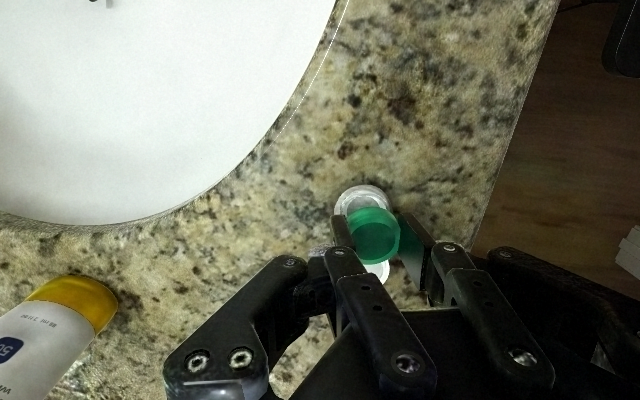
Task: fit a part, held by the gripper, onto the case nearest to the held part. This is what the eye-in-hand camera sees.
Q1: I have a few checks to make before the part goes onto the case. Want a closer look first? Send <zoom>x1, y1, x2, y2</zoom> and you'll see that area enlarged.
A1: <zoom>310, 160, 430, 280</zoom>
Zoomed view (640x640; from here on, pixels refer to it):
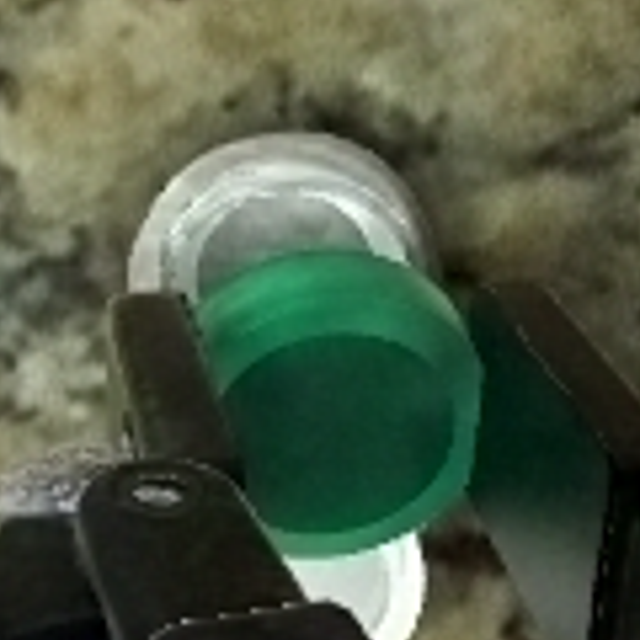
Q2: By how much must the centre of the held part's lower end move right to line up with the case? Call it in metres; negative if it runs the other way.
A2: -0.0005
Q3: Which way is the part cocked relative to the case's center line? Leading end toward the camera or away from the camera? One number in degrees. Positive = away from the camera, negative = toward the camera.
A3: -8
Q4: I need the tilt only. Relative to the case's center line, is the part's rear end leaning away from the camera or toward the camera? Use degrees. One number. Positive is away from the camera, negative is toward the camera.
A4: 8
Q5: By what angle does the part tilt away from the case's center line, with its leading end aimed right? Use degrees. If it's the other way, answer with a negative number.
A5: -3
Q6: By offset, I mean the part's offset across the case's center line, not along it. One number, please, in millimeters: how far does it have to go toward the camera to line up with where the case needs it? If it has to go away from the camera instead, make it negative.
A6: +5.0 mm
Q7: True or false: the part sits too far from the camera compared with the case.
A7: True
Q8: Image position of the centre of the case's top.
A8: (291, 303)
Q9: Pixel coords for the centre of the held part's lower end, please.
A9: (313, 380)
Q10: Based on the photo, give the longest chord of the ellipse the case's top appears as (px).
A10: 268 px
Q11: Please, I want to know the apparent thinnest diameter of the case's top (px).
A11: 239 px
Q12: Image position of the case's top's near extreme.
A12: (264, 181)
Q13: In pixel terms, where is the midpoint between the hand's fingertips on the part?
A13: (322, 371)
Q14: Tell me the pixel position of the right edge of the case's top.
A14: (424, 275)
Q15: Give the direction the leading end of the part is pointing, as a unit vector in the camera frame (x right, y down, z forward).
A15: [-0.06, -0.50, 0.86]
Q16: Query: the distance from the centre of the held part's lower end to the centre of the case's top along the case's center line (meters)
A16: 0.0075 m
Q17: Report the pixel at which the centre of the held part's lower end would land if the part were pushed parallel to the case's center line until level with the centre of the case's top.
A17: (305, 346)
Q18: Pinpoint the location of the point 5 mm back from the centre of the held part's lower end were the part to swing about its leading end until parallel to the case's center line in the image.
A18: (318, 405)
